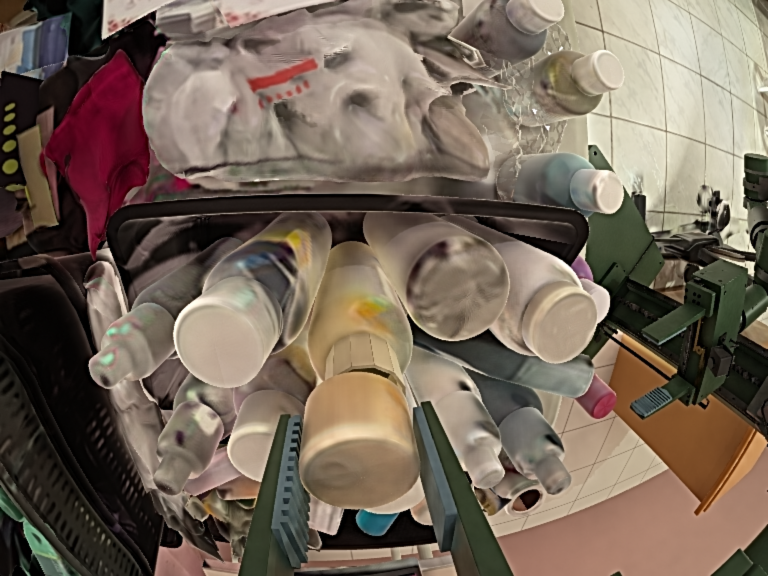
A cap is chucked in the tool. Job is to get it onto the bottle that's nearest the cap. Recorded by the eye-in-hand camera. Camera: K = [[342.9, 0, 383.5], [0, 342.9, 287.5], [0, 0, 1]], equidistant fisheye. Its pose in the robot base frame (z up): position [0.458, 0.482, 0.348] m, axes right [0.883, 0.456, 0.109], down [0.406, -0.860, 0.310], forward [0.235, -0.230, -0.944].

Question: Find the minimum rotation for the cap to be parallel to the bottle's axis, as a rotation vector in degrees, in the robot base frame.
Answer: [0, 0, 0]

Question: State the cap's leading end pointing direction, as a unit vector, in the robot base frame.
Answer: [0.00, 0.01, -1.00]

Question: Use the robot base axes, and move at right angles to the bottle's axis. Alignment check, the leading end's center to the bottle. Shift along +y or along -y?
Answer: +y

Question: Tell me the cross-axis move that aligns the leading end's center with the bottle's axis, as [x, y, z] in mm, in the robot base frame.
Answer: [3.6, 1.5, 0.0]
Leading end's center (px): (356, 413)
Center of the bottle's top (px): (365, 399)
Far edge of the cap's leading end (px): (360, 449)
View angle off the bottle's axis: 37°
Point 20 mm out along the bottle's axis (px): (369, 432)
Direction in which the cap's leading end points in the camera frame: [-0.11, -0.32, 0.94]
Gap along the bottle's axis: 9.4 mm
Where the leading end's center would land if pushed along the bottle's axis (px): (355, 399)
